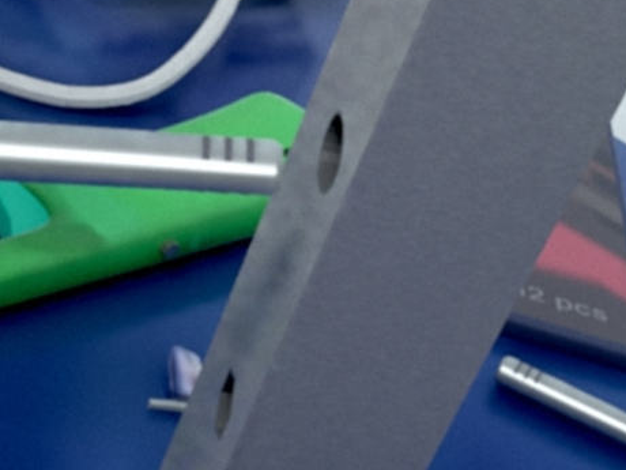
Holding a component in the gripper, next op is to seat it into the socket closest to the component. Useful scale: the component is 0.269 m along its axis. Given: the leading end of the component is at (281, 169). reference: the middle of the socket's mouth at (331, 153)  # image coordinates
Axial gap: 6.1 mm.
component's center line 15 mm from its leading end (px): (156, 164)
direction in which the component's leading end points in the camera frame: [0.94, 0.07, 0.35]
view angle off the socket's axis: 77 degrees
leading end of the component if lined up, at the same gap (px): (283, 144)
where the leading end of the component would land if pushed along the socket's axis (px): (328, 178)
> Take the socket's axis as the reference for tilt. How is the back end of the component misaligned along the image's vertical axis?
Tilted down
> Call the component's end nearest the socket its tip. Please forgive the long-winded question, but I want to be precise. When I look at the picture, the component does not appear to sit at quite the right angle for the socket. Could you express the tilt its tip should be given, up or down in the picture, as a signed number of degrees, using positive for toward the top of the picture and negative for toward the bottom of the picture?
-9°
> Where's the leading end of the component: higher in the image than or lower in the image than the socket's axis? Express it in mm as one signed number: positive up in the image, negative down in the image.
-3.1
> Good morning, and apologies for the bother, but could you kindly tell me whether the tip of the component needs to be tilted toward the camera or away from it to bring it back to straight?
Away
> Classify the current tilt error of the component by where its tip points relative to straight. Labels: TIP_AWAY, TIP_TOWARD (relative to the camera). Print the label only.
TIP_TOWARD
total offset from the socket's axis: 3.5 mm
